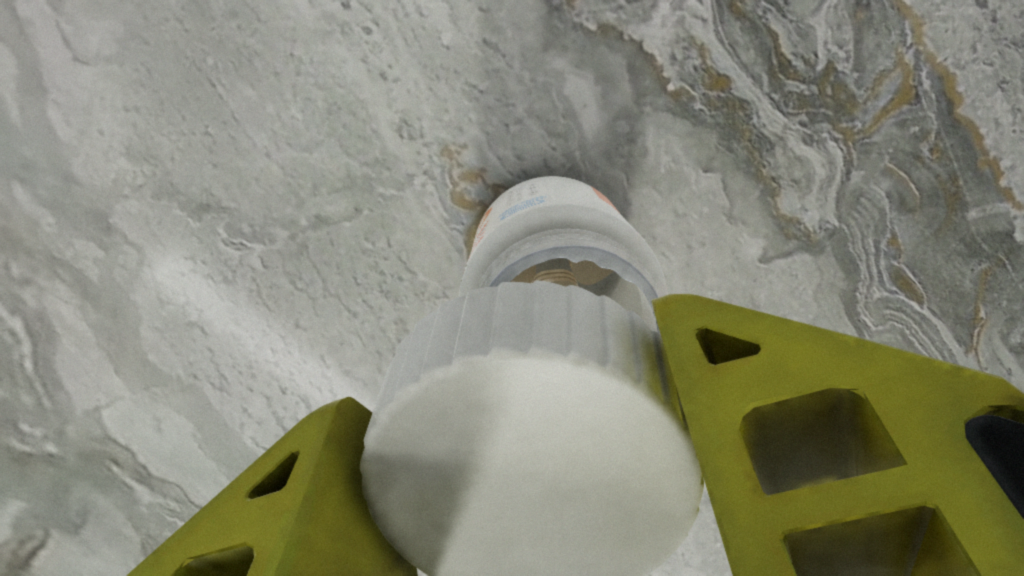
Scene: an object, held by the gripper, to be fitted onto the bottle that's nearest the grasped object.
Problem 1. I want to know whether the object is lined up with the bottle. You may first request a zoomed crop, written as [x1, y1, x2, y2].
[230, 76, 730, 576]
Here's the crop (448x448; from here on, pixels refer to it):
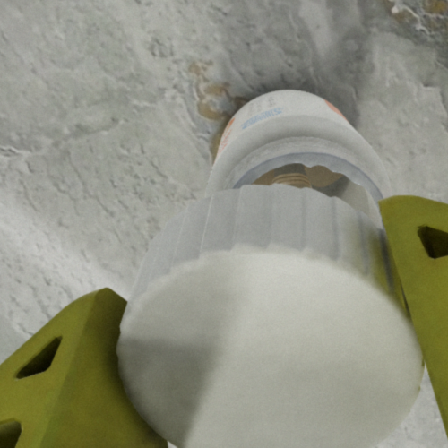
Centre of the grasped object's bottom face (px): [272, 302]
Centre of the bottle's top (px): [304, 239]
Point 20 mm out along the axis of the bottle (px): [313, 278]
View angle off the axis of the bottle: 20°
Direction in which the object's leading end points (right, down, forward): [0.06, -0.48, 0.88]

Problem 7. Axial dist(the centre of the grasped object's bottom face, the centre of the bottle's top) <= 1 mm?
No
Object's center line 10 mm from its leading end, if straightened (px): [273, 333]
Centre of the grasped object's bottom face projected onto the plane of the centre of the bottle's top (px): [268, 236]

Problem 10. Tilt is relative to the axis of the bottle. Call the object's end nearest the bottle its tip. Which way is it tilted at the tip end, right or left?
right

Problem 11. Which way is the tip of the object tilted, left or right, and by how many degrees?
Right, 5 degrees

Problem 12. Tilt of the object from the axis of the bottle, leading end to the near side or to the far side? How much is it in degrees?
13° to the near side

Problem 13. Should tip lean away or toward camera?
away

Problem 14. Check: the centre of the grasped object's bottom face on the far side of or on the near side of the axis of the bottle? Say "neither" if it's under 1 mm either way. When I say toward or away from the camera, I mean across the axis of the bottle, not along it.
Near side
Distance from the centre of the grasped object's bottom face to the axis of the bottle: 7.2 mm
